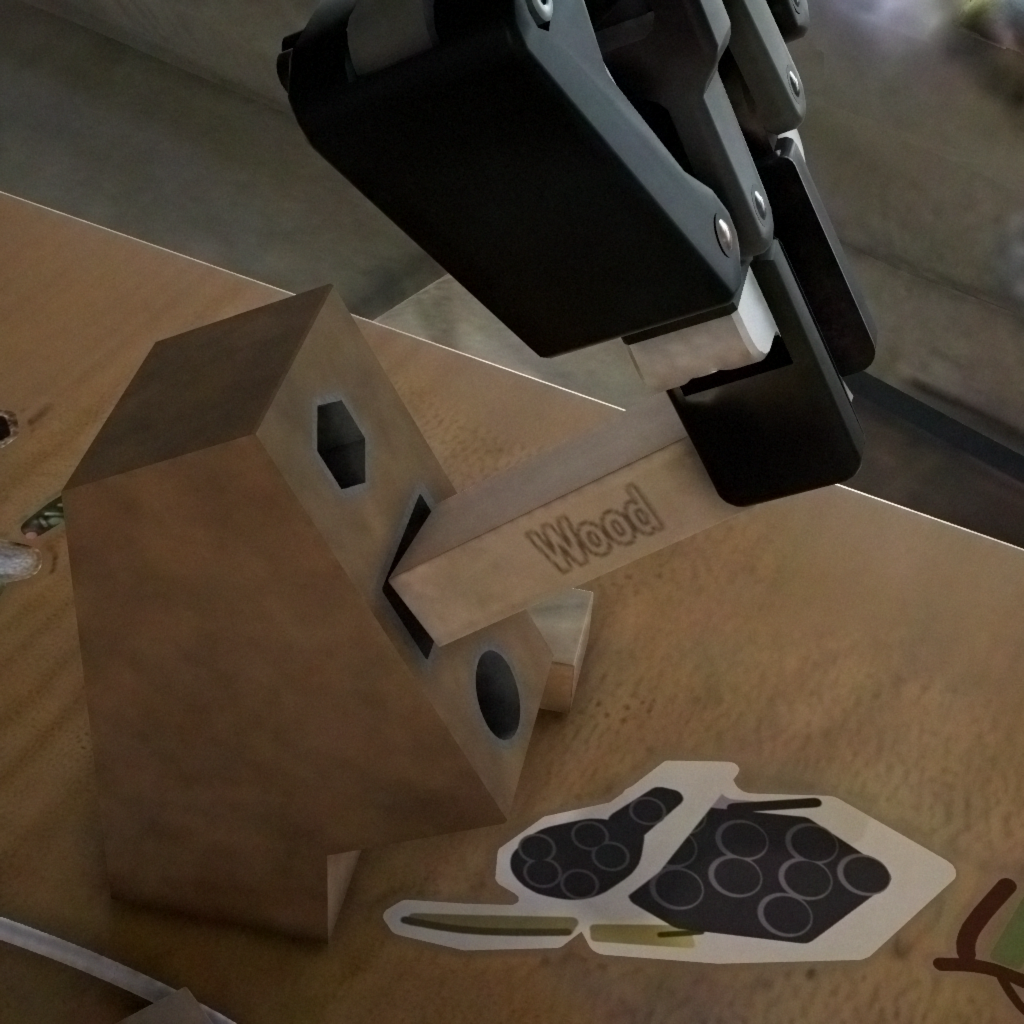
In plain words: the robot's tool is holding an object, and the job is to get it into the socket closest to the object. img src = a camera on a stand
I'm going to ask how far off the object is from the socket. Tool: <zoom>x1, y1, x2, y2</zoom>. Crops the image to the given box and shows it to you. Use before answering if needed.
<zoom>250, 250, 840, 840</zoom>
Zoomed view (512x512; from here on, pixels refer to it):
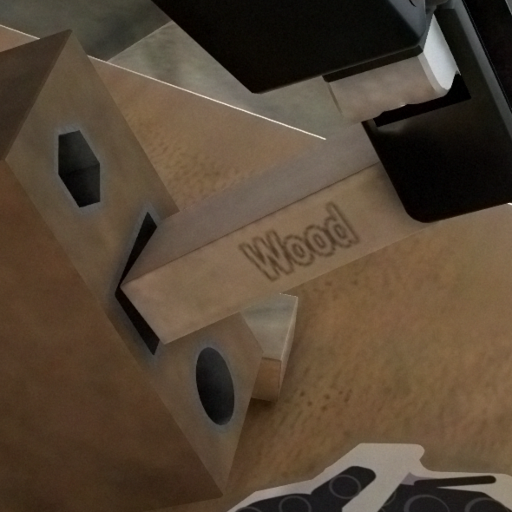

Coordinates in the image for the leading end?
(162, 281)

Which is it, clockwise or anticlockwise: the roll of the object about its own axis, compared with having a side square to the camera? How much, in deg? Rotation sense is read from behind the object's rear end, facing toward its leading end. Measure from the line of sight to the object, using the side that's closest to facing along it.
anticlockwise, 21°

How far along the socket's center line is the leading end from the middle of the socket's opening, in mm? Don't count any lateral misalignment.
2.7 mm

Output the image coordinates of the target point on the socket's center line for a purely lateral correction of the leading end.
(162, 279)

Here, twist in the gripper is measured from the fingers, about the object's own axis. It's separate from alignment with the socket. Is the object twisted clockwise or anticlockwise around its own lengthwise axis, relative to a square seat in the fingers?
clockwise

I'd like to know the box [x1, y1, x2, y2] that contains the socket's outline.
[114, 210, 184, 356]

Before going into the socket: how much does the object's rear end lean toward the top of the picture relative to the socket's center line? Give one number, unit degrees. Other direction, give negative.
9

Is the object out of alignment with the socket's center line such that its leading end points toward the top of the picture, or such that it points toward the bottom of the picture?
down

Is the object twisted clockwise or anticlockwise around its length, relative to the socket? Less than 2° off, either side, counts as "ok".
clockwise

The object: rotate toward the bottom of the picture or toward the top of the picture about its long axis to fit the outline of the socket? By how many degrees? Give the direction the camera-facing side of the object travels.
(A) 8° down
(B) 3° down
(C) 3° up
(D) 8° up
A

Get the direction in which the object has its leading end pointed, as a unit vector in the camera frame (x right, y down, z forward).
[-0.77, 0.37, 0.52]

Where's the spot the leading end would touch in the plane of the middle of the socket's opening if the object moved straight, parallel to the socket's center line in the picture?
(149, 284)

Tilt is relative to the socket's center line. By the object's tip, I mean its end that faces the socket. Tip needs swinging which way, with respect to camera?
Toward the camera.

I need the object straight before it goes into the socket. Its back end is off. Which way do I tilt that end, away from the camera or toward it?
Away from the camera.

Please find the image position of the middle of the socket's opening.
(150, 282)

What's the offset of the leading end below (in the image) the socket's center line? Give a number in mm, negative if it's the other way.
0.4

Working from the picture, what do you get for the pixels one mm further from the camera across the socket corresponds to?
2.4
